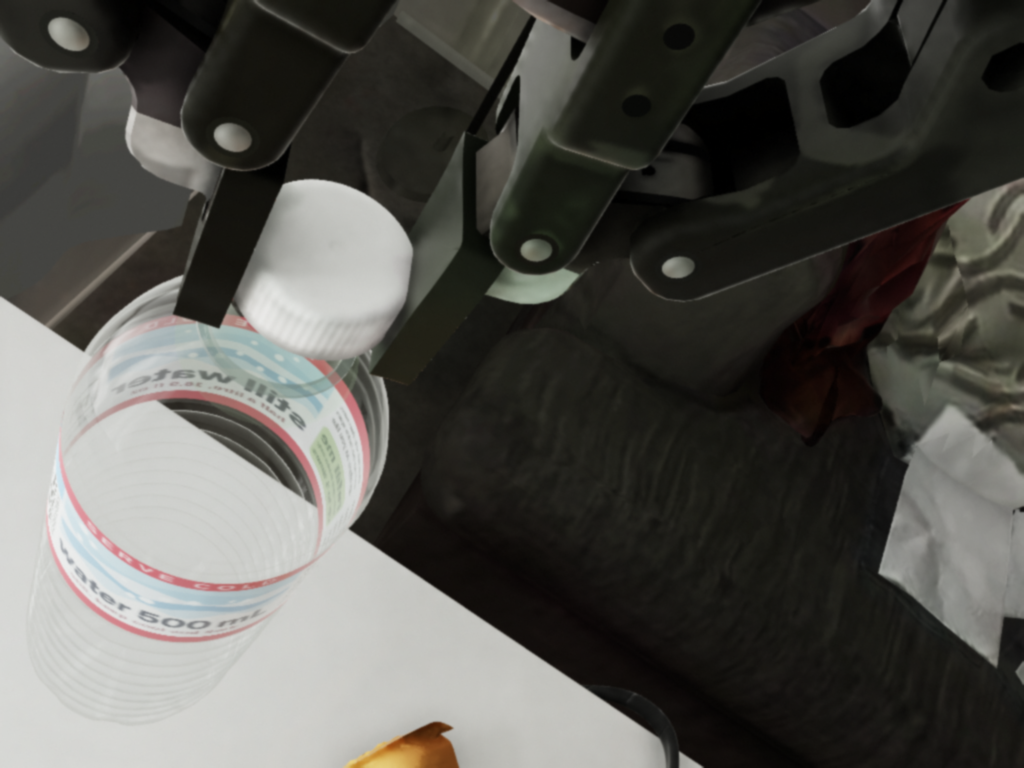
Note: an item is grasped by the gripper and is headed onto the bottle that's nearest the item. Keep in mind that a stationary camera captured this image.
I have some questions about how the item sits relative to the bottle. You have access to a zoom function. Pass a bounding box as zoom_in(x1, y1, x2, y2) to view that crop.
zoom_in(180, 180, 480, 480)
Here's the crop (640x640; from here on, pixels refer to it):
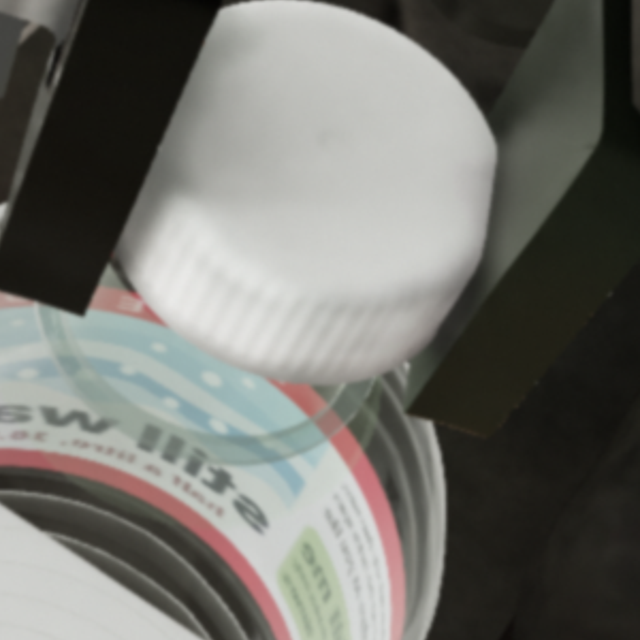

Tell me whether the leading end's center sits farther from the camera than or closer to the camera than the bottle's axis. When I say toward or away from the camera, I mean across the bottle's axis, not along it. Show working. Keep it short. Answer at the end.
Leading end at (289,227), bottle at (216,306)
Gap along the axis ≈ 14.7 mm
Pushed straight on, it lands at (238,331)
Its miss has a component of 13.7 px closer to the camera
Scale that way ≈ 9.99 px/mm
Offset = 13.7 / 9.99 = 1.4 mm
Answer: closer

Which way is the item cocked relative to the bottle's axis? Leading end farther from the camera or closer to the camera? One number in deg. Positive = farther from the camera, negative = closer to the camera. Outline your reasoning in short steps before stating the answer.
Leading end at (289,227)
10 mm back along its center line: (329,150)
If it were straight, that would be at (328,147)
The difference has a component of 2.8 px closer to the camera
At about 10.44 px/mm, that's 2.8 / 10.44 = 0.3 mm
Its back end leans asin(0.3 / 10) = 2° that way, so its leading end points farther from the camera
Answer: 2
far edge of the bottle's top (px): (274,186)
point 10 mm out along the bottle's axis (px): (249,235)
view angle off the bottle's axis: 37 deg
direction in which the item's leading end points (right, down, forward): [-0.44, 0.47, 0.77]
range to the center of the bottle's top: 16.9 cm
